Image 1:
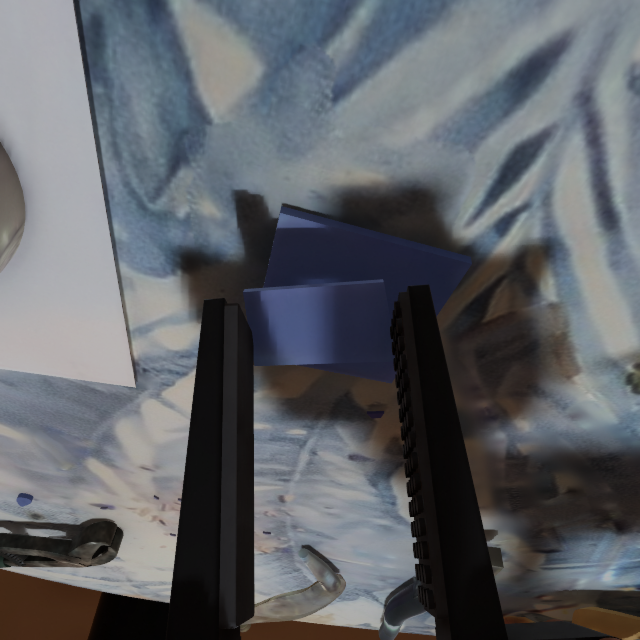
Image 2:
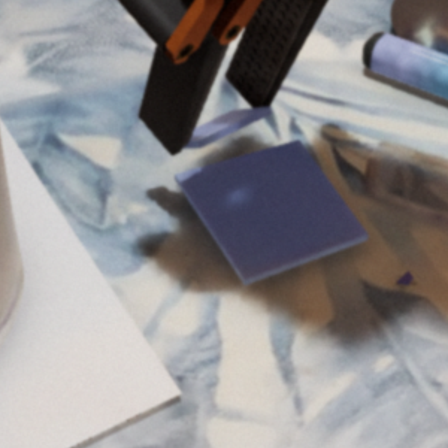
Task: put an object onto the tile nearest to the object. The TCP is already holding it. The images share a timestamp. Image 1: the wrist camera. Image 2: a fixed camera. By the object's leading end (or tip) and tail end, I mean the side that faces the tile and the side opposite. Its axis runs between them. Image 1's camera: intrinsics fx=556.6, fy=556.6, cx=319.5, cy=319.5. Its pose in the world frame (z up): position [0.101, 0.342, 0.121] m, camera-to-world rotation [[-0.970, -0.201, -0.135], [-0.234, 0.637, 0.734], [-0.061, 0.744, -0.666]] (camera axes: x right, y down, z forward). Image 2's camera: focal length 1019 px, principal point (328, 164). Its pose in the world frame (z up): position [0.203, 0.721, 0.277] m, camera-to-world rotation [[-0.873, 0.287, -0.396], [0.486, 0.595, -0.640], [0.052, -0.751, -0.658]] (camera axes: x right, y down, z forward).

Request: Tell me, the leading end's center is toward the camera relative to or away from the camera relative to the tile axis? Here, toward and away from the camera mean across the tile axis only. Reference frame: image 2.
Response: away
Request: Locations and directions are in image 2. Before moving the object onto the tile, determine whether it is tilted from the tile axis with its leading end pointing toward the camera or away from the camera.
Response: toward
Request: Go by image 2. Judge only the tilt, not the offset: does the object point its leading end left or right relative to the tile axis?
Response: right
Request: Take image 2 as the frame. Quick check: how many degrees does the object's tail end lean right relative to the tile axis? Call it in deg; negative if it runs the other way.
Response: -17
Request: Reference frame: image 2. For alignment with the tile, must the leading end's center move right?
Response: yes
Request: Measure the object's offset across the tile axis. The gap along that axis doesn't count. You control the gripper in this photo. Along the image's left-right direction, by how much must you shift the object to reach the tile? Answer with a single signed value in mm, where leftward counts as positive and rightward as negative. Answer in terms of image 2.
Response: -20 mm
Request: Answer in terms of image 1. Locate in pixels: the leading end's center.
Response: (321, 323)
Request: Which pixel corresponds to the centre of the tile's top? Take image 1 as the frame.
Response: (348, 312)
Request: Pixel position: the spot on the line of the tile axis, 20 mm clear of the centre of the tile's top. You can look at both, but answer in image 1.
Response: (346, 363)
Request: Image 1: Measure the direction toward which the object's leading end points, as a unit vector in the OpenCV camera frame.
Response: [0.01, -0.30, 0.95]
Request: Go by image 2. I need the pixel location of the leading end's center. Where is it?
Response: (221, 131)
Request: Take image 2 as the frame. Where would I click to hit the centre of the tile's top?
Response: (272, 202)
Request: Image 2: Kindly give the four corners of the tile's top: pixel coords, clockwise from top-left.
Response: (174, 174), (296, 136), (374, 232), (243, 280)
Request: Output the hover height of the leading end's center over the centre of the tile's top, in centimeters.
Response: 2.5 cm
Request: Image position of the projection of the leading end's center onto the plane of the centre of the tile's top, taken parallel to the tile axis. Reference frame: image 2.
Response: (222, 180)
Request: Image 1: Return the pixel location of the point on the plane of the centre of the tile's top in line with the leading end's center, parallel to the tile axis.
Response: (327, 256)
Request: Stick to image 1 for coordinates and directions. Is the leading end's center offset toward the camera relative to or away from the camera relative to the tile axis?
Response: toward
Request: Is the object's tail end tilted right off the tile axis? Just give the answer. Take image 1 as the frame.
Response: yes
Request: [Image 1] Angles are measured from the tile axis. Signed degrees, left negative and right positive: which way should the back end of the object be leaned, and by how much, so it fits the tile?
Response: -2°
